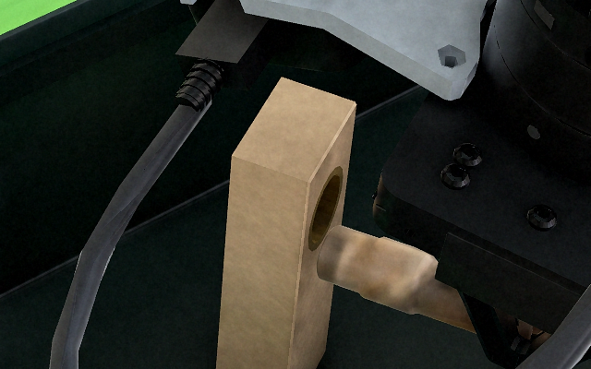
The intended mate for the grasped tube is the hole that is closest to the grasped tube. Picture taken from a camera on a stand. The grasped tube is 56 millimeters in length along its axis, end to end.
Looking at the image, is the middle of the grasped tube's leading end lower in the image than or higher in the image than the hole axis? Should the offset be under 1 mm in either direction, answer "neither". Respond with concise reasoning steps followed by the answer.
Leading end at (326, 250), hole at (325, 208)
Gap along the axis ≈ 5.4 mm
Pushed straight in, it lands at (305, 243)
Its miss has a component of 39.6 px toward the bottom of the picture
Scale that way ≈ 4.02 px/mm
Offset = 39.6 / 4.02 = 9.9 mm
Answer: lower
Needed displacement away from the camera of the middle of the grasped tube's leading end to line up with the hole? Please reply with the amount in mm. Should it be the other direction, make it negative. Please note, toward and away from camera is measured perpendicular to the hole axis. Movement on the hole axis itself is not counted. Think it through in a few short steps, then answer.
Leading end at (326, 250), hole at (325, 208)
Gap along the axis ≈ 5.4 mm
Pushed straight in, it lands at (305, 243)
Its miss has a component of 7.1 px nearer to the camera
Scale that way ≈ 0.83 px/mm
Offset = 7.1 / 0.83 = 8.6 mm
Answer: 8.6
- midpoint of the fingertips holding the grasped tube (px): (524, 335)
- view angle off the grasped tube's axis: 78°
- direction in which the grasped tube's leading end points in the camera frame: [-0.92, -0.32, 0.24]
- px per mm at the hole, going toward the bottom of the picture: 4.0
